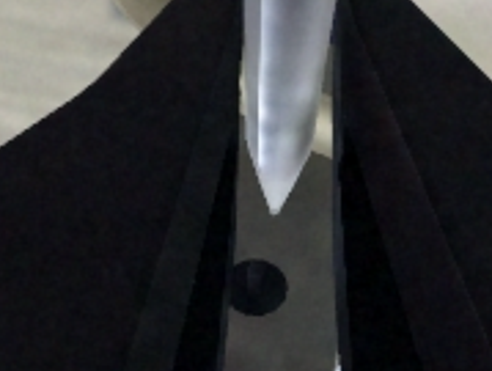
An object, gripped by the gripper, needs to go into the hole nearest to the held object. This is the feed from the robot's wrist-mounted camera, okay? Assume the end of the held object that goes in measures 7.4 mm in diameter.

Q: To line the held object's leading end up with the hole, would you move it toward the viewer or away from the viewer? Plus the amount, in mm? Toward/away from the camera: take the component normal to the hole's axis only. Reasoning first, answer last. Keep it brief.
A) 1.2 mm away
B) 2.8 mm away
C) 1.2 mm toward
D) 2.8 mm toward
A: Leading end at (274, 211), hole at (255, 287)
Gap along the axis ≈ 14.7 mm
Pushed straight in, it lands at (270, 269)
Its miss has a component of 18.1 px away from the viewer
Scale that way ≈ 6.52 px/mm
Offset = 18.1 / 6.52 = 2.8 mm
=> D

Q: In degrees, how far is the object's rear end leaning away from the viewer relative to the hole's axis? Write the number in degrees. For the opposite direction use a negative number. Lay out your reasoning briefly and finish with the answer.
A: Leading end at (274, 211)
30 mm back along its center line: (283, 92)
If it were straight, that would be at (285, 51)
The difference has a component of 38.1 px toward the viewer
At about 7.62 px/mm, that's 38.1 / 7.62 = 5.0 mm
Its rear end leans asin(5.0 / 30) = 10° that way, so its leading end points away from the viewer
=> -10

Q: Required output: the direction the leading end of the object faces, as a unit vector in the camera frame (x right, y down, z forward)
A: [-0.01, 0.44, 0.90]

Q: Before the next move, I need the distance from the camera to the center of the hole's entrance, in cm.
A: 14.5 cm

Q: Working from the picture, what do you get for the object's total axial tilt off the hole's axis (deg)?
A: 10°
